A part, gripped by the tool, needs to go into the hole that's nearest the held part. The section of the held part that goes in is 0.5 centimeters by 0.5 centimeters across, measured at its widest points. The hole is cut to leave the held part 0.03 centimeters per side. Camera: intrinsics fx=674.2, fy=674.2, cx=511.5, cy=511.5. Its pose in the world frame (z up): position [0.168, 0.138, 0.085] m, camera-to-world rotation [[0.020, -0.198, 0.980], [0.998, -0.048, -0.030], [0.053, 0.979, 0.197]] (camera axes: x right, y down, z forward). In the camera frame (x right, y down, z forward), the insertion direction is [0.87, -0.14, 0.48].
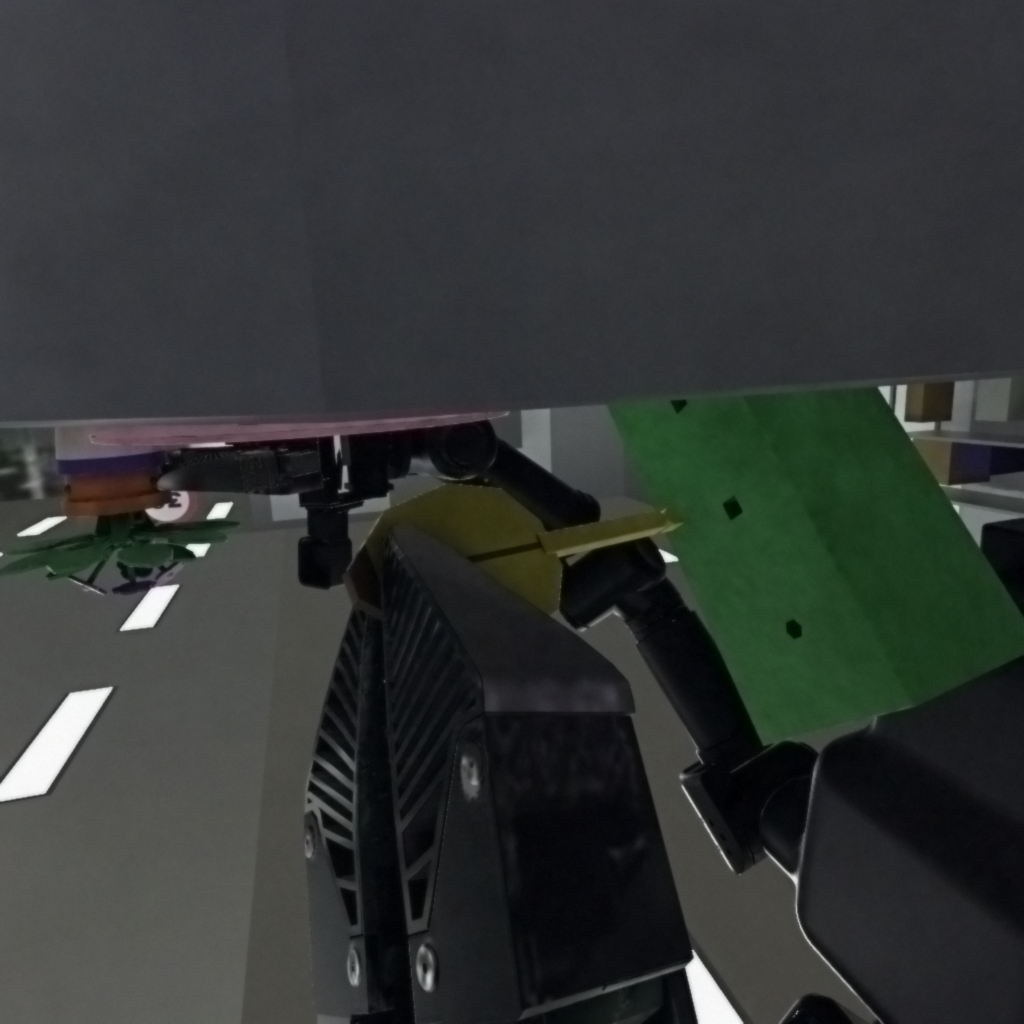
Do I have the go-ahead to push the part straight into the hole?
Not yet. Swing the part's back end 13 deg further from the camera, pivoting on its leading end. Then slide it straight in.
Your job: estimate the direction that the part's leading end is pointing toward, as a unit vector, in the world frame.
[0.69, 0.72, 0.06]
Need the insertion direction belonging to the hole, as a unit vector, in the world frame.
[0.51, 0.86, 0.00]
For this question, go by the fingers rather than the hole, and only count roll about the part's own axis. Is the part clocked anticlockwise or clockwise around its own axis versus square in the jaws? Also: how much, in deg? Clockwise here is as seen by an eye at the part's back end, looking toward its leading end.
0 deg
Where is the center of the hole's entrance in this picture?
(732, 507)
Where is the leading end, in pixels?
(674, 518)
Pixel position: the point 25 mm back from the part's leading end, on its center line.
(616, 531)
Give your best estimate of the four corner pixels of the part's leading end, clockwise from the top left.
(663, 515), (676, 506), (685, 522), (672, 530)
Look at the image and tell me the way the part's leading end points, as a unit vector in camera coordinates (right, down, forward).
[0.74, -0.12, 0.67]
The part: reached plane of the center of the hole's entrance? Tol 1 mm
No
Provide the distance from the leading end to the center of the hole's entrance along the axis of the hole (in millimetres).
22.3
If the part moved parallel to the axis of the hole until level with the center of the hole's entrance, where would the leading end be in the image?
(731, 507)
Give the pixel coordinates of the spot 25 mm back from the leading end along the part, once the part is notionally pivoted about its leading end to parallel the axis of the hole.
(601, 533)
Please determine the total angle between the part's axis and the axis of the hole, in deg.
13
